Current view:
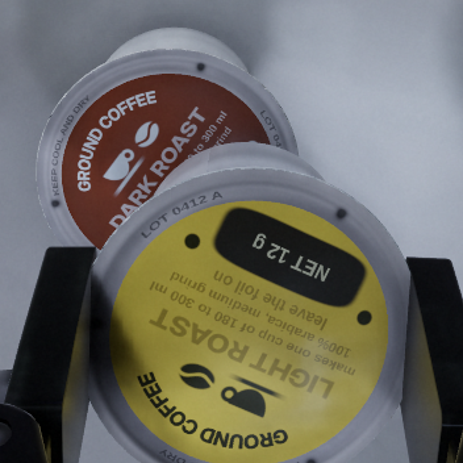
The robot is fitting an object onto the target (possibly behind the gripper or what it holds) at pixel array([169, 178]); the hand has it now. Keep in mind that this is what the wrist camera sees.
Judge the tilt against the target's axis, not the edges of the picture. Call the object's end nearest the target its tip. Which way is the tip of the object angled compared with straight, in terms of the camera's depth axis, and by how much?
Away from the camera, 6°
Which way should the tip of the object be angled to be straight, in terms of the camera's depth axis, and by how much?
Toward the camera, 6°
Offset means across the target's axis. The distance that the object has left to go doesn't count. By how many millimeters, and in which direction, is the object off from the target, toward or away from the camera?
7 mm away from the camera
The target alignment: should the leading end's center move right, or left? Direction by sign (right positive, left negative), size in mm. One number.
-14
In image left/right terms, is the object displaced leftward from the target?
No
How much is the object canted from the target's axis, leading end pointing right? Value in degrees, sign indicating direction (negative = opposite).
+1
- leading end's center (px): [243, 238]
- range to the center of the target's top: 23.4 cm
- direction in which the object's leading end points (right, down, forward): [-0.10, -0.13, 0.99]
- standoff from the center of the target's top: 14 mm
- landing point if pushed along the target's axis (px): [241, 210]
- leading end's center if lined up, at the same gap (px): [167, 205]
